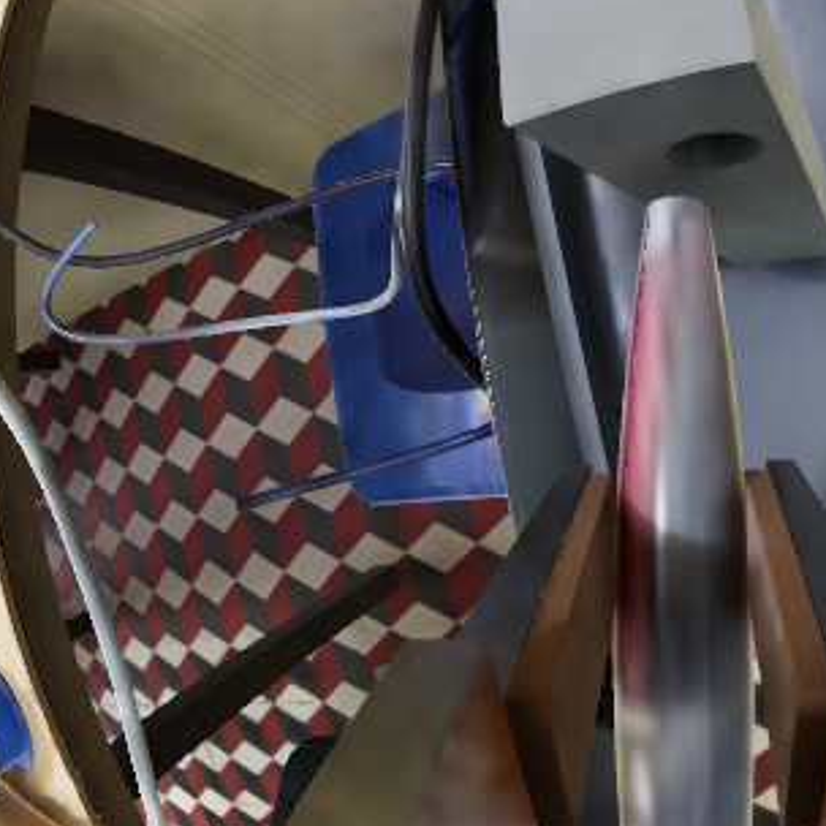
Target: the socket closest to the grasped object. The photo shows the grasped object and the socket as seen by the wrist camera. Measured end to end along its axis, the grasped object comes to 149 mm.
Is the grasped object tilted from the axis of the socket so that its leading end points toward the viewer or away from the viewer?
away

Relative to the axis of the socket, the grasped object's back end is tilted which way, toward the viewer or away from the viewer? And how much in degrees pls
toward, 5 degrees

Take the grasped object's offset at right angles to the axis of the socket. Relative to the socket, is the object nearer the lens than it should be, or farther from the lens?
Farther

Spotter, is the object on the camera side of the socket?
No

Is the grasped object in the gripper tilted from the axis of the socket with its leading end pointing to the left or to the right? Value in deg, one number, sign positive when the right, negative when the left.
5

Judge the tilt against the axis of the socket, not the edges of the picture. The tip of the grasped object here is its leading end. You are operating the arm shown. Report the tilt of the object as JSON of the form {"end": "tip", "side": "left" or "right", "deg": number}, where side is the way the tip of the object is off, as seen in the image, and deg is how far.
{"end": "tip", "side": "right", "deg": 5}

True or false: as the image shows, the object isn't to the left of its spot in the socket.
False

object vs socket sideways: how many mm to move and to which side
5 mm, right

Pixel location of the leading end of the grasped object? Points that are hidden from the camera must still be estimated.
[677, 207]

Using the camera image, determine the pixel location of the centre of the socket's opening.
[713, 151]

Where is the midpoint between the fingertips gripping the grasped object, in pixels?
[680, 520]

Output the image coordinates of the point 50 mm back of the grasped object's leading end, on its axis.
[682, 588]

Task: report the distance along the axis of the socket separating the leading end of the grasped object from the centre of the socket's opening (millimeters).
5 mm

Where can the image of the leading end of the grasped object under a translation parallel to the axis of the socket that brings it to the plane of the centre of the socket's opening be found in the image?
[672, 174]

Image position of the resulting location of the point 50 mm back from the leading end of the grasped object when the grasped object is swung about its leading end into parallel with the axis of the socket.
[718, 578]
